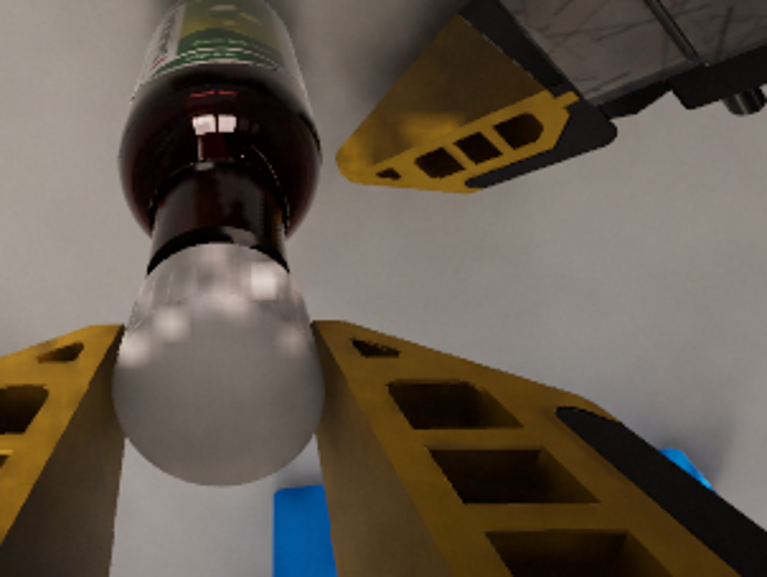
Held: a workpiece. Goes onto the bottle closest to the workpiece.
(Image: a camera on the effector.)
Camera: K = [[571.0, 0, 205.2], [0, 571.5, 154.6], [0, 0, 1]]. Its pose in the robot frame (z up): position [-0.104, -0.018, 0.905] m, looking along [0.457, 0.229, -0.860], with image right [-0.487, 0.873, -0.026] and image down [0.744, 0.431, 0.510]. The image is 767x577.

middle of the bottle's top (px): [218, 284]
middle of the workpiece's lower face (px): [219, 325]
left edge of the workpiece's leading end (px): [131, 324]
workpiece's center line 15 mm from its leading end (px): [218, 378]
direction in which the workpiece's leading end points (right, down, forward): [0.04, -0.21, 0.98]
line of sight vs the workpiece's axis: 29°
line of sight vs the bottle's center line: 43°
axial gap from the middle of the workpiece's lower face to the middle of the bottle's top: 7.2 mm
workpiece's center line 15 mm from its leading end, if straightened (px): [219, 404]
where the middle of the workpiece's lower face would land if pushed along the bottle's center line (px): [219, 295]
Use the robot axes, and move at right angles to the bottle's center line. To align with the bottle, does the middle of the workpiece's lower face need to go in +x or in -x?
-x
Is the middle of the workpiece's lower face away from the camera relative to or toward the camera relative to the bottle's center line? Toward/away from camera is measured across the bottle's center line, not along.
away
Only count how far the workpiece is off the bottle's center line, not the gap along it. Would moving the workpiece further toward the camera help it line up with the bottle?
Yes
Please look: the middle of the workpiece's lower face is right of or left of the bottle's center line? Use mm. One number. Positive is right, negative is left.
0.3
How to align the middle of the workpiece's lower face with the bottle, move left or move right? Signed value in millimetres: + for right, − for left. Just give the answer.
-0.3
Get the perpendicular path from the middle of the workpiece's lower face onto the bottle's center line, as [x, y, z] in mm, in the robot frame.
[-2.2, -1.6, 0.0]
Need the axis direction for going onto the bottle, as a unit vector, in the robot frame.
[0.00, 0.00, -1.00]
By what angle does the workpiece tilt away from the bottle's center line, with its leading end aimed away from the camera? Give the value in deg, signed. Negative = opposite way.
19
